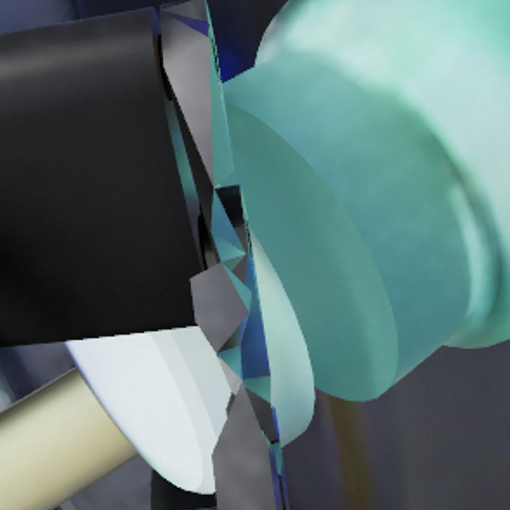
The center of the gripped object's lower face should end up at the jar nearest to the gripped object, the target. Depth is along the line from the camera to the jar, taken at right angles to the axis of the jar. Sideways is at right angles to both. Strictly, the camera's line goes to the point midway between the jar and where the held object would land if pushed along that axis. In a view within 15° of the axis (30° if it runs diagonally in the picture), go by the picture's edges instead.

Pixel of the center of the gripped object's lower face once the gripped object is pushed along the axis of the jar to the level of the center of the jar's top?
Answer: (240, 250)
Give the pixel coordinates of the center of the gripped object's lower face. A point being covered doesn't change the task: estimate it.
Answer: (190, 281)
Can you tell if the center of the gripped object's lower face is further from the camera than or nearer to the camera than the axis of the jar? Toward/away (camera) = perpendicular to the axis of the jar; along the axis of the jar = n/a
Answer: further
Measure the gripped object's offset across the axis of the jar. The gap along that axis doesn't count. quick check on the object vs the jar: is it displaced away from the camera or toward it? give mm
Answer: away from the camera, 10 mm
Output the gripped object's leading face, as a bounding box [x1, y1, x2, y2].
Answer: [93, 108, 315, 438]
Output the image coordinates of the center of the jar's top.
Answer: (270, 257)
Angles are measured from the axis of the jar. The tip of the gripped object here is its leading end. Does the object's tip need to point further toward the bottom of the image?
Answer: No
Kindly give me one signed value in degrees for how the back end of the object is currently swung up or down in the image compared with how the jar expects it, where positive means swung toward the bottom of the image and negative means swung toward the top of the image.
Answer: -2°
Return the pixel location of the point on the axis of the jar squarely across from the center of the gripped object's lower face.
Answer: (218, 290)
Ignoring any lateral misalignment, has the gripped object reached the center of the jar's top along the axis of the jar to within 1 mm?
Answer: no
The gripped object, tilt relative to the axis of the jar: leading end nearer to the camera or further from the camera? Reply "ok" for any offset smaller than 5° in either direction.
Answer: ok
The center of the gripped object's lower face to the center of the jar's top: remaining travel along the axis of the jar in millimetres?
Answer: 11 mm
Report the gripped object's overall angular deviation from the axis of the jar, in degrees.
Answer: 2°
